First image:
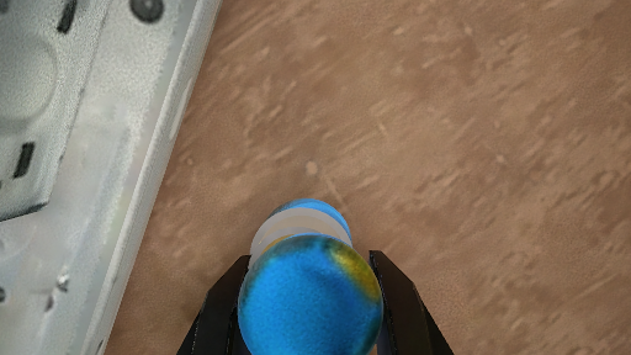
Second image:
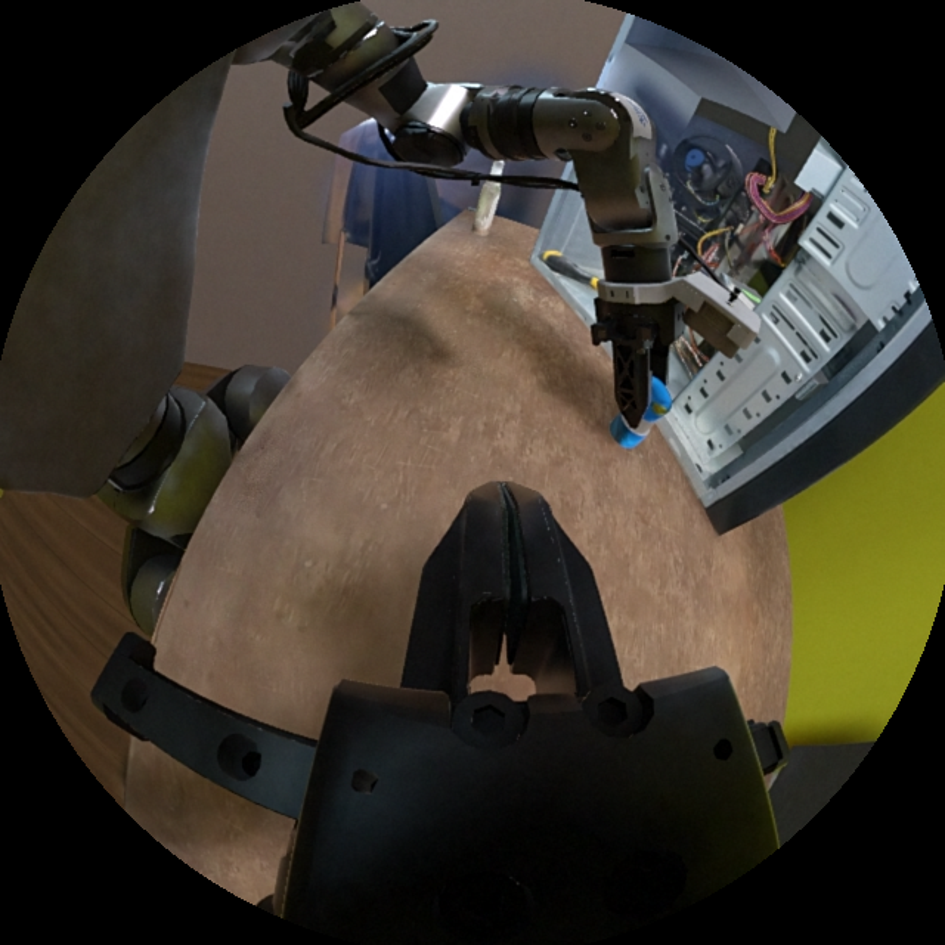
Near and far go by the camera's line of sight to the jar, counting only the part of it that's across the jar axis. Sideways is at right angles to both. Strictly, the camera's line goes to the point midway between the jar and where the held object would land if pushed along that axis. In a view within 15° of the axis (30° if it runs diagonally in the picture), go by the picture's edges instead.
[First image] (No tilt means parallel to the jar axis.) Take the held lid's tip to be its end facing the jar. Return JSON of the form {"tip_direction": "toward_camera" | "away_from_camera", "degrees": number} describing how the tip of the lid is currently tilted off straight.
{"tip_direction": "away_from_camera", "degrees": 10}
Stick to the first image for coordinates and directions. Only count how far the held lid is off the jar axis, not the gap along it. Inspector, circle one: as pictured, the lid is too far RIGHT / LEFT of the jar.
Right
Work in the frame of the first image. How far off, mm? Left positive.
-4.7 mm
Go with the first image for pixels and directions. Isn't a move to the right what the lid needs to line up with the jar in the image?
No
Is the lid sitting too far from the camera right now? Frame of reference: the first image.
Yes
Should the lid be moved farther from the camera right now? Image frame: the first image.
No
